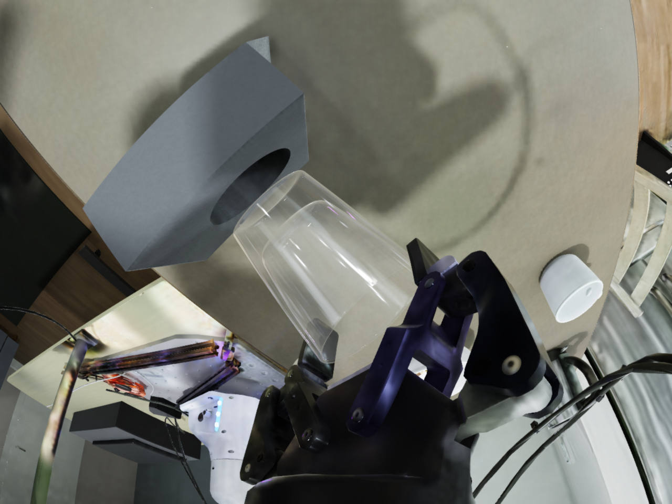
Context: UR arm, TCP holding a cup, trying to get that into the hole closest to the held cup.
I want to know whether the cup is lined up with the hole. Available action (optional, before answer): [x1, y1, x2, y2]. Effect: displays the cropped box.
[130, 70, 380, 320]
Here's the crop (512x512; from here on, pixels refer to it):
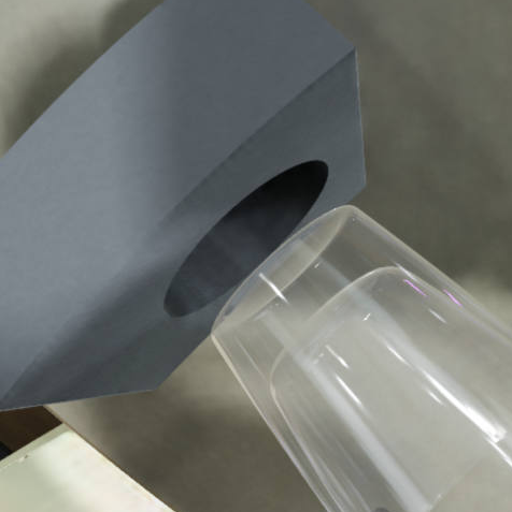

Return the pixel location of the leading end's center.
(281, 271)

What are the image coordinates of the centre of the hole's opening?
(248, 241)

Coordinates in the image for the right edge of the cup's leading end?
(353, 206)

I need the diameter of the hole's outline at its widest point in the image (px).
219

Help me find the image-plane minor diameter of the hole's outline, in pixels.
60

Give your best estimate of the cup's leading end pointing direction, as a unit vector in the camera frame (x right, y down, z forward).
[-0.68, -0.73, -0.07]

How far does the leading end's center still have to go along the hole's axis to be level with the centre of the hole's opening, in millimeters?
13.4 mm

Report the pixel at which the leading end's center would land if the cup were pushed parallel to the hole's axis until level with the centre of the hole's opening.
(247, 235)

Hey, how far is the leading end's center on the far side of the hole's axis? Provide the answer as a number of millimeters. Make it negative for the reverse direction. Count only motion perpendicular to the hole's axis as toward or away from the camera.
-4.2

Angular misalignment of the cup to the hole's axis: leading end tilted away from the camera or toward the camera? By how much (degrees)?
1° toward
